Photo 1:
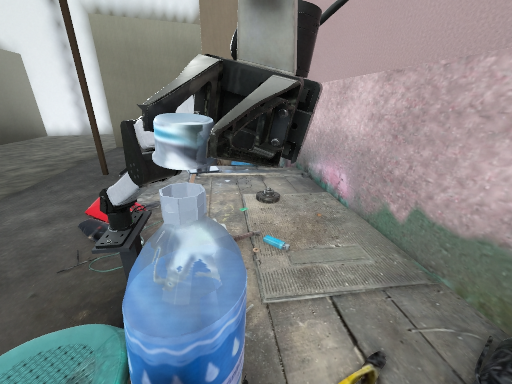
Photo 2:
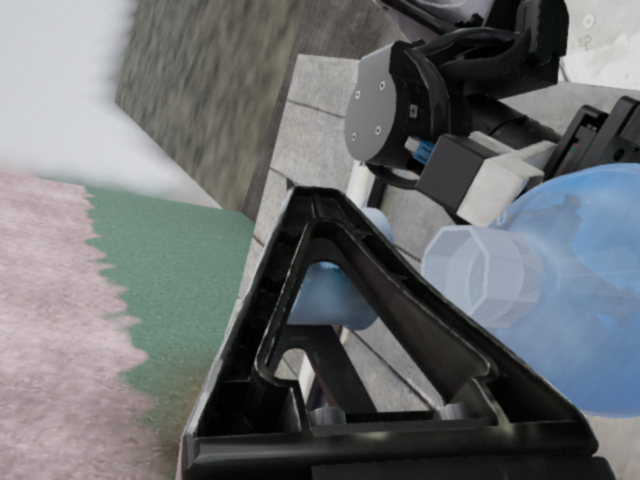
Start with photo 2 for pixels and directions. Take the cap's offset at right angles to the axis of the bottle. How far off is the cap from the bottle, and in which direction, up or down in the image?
2 mm down
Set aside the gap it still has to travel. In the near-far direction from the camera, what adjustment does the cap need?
Move it nearer the camera.
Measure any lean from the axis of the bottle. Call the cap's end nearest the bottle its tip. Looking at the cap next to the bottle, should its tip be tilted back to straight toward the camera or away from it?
Its tip should be tilted back away from the camera.
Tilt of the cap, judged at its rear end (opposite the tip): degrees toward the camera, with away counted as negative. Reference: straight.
-8°
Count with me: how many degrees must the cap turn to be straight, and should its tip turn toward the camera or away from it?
8 degrees, away from the camera.
